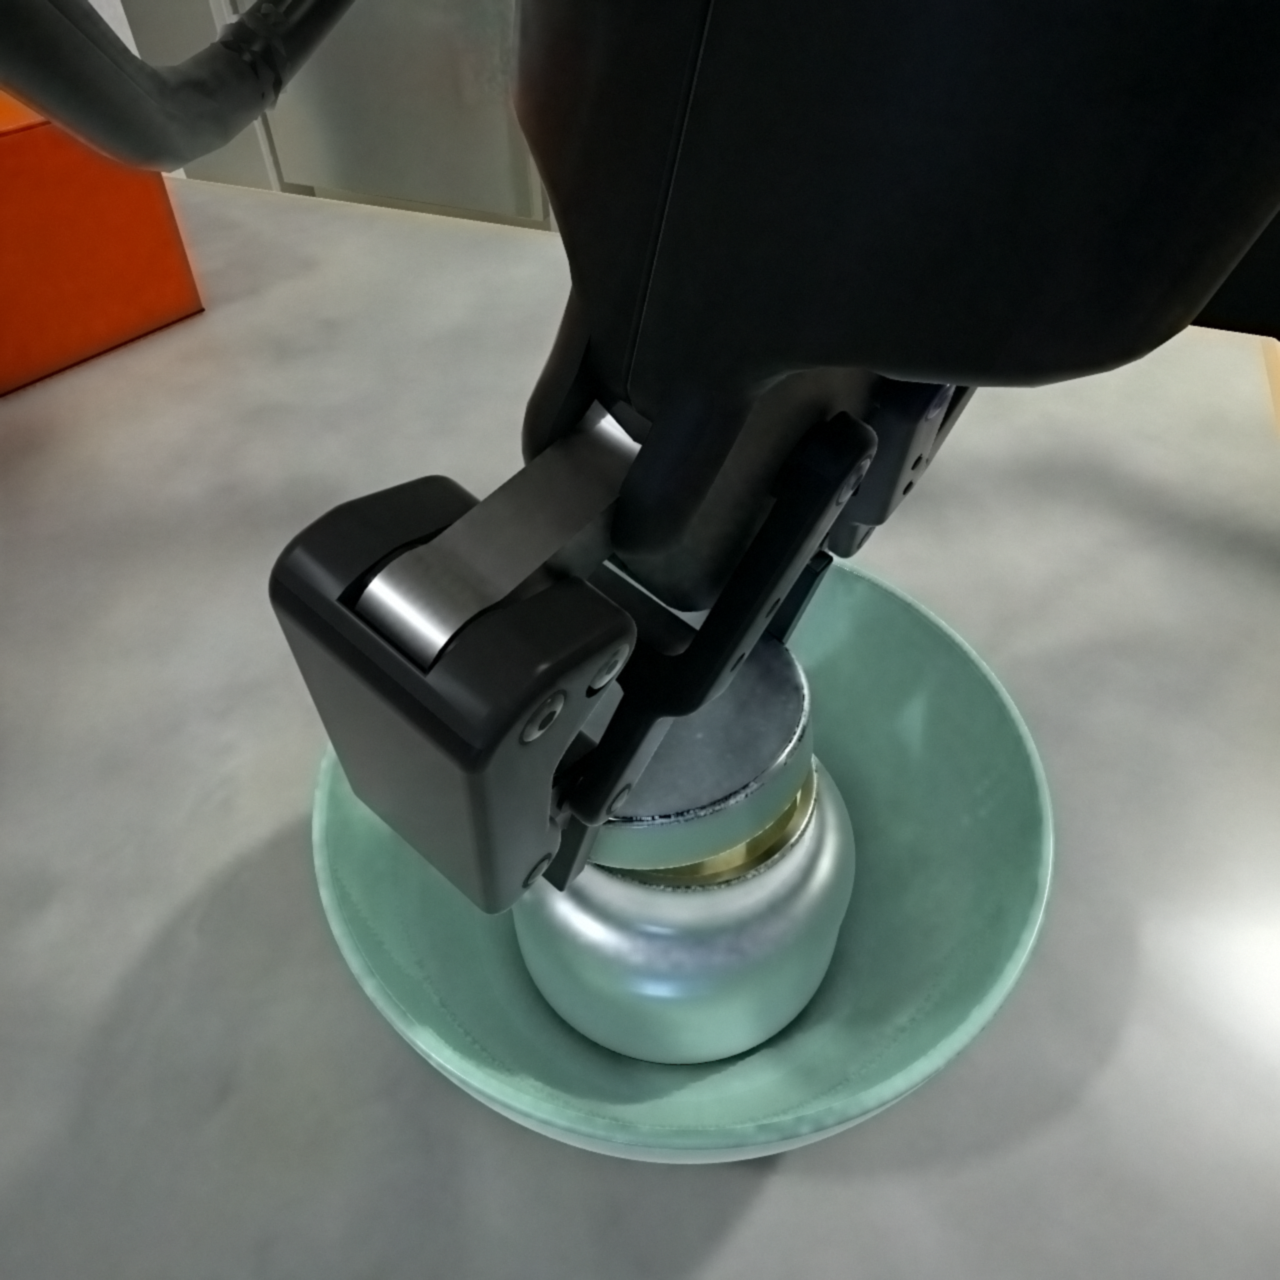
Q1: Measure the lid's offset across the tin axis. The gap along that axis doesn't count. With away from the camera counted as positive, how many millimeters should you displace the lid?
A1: -1 mm

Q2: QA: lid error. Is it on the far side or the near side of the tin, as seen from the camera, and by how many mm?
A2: Far side, 1 mm

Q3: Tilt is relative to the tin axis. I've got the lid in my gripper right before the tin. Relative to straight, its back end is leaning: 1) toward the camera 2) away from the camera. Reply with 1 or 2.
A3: 2

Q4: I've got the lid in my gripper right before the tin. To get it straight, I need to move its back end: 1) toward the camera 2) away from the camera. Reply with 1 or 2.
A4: 1

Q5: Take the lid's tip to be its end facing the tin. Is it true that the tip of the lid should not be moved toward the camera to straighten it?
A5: Yes

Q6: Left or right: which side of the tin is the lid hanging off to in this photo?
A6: left

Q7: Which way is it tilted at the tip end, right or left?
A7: right

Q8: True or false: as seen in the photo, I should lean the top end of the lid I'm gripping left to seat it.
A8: False

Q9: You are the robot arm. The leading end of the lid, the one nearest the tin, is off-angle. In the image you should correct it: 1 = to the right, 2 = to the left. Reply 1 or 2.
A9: 2
